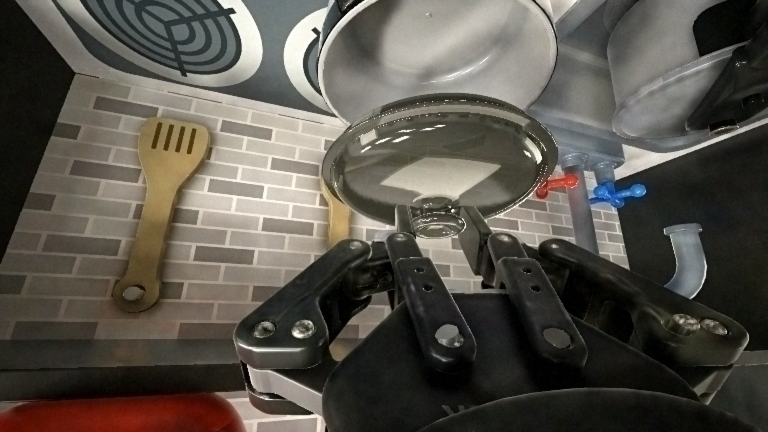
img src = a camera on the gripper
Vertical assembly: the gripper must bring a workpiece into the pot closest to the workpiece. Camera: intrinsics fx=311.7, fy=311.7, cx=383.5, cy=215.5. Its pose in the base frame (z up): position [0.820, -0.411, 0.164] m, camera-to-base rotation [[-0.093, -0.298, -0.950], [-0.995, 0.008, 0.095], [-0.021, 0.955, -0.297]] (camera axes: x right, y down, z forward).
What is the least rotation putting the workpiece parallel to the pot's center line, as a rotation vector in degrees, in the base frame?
[-1, -5, 0]
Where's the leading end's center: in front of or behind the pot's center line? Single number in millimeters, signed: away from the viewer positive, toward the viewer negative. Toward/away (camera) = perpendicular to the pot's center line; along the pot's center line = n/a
16
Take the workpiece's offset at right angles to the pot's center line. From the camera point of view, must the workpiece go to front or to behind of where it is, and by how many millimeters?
To front, 16 mm
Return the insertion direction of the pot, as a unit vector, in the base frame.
[0.00, 0.00, -1.00]
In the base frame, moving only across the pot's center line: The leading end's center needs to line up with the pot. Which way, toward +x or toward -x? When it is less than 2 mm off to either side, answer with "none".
+x
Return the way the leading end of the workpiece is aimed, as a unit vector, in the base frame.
[-0.09, 0.02, -1.00]
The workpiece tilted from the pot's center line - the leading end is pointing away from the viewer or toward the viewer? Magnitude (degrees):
Away, 5°
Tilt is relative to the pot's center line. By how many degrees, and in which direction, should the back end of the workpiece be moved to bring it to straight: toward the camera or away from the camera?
5°, away from the camera
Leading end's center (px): [432, 166]
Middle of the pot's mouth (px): [430, 90]
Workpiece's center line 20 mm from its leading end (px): [434, 198]
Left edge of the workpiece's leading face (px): [337, 173]
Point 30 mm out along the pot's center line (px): [432, 138]
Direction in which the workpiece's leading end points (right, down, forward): [0.01, -0.92, 0.39]
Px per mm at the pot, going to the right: 1.8
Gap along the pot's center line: 38 mm
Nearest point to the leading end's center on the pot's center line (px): [432, 152]
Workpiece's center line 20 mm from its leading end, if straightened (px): [433, 199]
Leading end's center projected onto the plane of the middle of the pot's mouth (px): [431, 108]
